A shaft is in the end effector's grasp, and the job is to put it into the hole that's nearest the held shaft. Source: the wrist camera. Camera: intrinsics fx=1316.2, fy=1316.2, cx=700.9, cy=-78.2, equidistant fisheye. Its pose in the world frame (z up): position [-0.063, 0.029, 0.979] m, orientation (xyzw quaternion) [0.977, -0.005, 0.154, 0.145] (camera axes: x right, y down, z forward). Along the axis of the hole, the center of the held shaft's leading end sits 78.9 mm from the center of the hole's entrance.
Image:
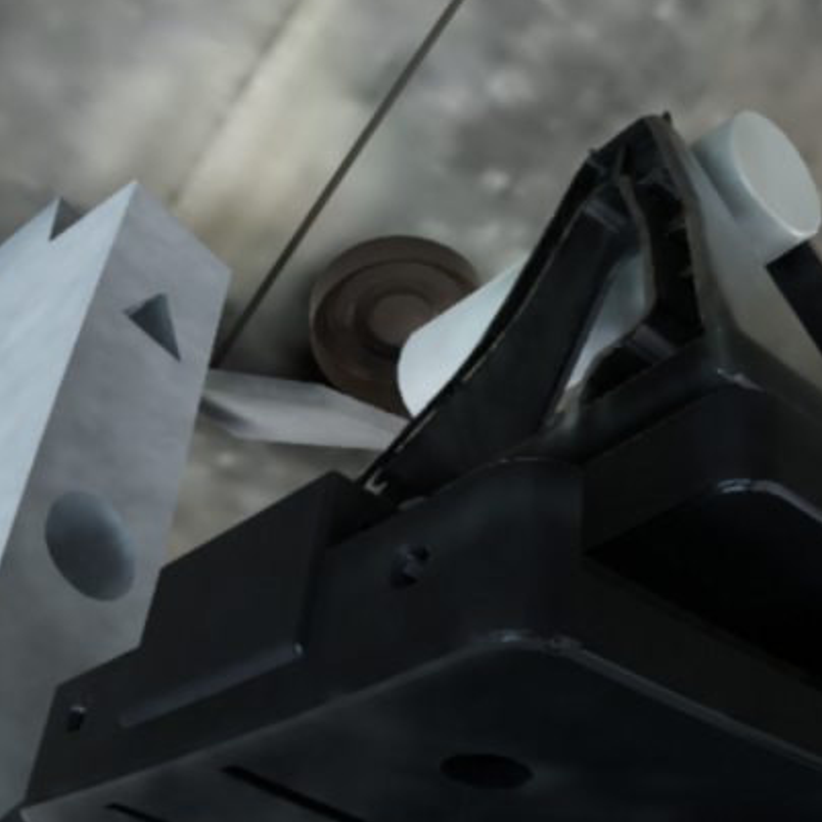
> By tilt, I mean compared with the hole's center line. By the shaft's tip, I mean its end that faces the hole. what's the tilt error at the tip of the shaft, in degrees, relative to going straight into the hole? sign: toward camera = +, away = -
-12°

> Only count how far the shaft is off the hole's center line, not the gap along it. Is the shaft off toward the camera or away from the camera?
away from the camera

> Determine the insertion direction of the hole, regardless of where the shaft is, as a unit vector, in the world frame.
[-0.78, -0.59, -0.21]

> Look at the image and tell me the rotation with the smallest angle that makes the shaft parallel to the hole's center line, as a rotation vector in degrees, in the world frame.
[-5, 9, -7]

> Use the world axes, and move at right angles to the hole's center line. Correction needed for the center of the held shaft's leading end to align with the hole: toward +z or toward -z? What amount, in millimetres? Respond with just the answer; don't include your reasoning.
0.2 mm -z

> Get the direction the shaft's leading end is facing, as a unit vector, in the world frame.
[-0.65, -0.66, -0.37]

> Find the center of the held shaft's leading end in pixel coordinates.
(444, 386)

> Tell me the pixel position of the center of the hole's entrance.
(92, 544)

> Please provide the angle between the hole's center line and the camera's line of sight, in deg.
46

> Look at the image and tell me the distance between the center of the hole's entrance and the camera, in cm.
24.9 cm

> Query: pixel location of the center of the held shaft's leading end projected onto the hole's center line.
(418, 362)

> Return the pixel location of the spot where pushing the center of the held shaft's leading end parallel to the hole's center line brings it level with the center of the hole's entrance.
(116, 563)
